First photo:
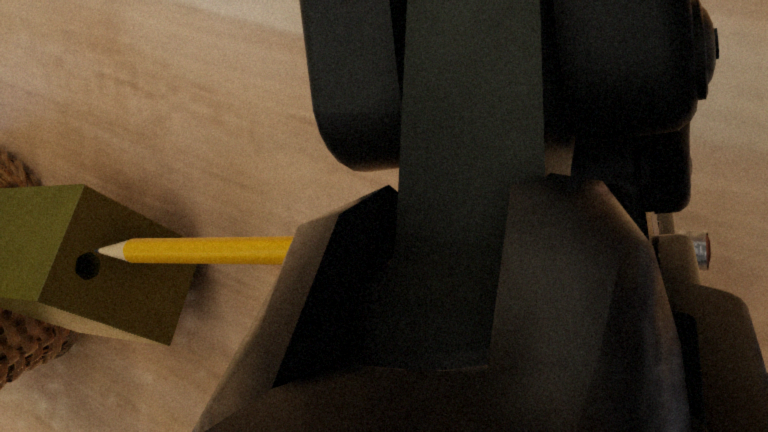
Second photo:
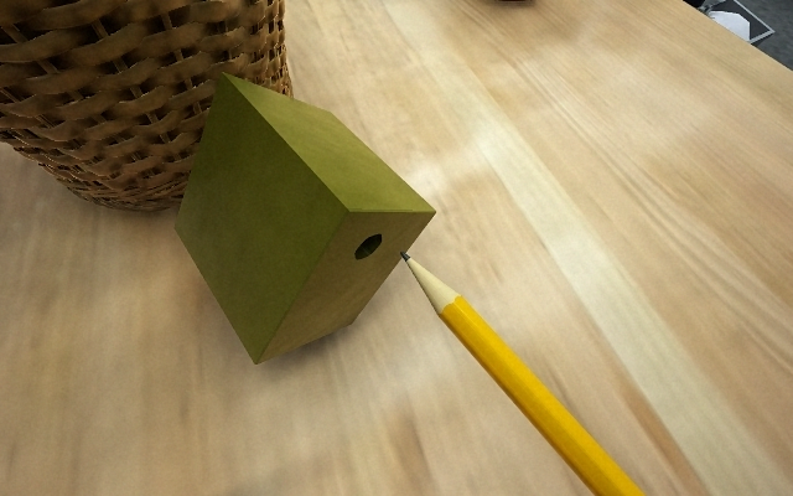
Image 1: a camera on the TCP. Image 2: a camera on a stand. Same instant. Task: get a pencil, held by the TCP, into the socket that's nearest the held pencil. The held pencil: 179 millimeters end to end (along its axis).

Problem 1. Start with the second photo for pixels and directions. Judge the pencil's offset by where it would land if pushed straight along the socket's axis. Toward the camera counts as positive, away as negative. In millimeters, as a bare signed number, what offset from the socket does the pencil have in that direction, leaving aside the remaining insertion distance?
-1.8

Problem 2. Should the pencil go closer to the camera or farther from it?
Closer

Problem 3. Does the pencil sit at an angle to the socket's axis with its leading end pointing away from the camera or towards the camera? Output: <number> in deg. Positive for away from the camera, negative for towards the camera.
-4

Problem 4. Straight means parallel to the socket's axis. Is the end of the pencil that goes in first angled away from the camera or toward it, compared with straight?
toward
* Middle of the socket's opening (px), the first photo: [87, 266]
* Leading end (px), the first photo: [94, 250]
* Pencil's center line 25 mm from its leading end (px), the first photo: [148, 250]
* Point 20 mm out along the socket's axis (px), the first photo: [126, 268]
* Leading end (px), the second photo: [400, 251]
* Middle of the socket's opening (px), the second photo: [368, 247]
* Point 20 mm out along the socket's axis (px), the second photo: [420, 304]
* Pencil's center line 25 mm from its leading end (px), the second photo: [469, 327]
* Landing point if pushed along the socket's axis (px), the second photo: [385, 235]
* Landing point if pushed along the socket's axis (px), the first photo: [82, 250]
